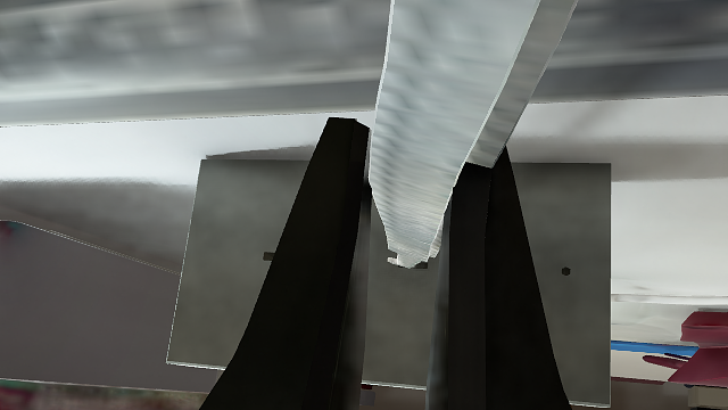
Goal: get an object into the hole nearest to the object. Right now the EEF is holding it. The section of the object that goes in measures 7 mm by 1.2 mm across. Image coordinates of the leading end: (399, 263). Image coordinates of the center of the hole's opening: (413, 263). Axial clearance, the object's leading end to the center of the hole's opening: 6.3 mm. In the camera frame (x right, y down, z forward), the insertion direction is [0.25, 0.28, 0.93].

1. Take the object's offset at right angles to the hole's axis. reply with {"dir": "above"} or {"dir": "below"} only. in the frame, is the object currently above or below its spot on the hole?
{"dir": "below"}

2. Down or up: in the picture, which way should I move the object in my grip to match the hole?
up

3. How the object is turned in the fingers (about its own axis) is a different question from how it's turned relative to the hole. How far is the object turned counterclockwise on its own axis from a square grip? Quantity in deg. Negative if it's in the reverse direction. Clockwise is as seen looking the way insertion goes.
-12

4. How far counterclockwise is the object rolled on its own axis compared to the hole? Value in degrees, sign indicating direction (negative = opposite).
-12

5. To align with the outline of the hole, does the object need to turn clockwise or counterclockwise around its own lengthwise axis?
counterclockwise

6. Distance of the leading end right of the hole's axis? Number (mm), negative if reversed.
-2

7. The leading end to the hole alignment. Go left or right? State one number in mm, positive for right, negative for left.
2

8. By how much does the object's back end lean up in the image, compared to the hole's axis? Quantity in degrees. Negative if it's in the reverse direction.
-7

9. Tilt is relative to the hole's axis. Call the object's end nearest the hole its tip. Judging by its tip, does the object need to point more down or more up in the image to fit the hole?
down

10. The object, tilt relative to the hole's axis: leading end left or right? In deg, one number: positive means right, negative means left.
-12

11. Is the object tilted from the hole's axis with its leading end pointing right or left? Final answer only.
left
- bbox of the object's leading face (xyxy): [388, 258, 410, 269]
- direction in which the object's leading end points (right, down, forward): [0.04, 0.18, 0.98]
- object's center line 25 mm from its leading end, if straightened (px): (378, 242)
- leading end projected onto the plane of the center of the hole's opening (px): (404, 268)
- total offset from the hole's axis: 3 mm
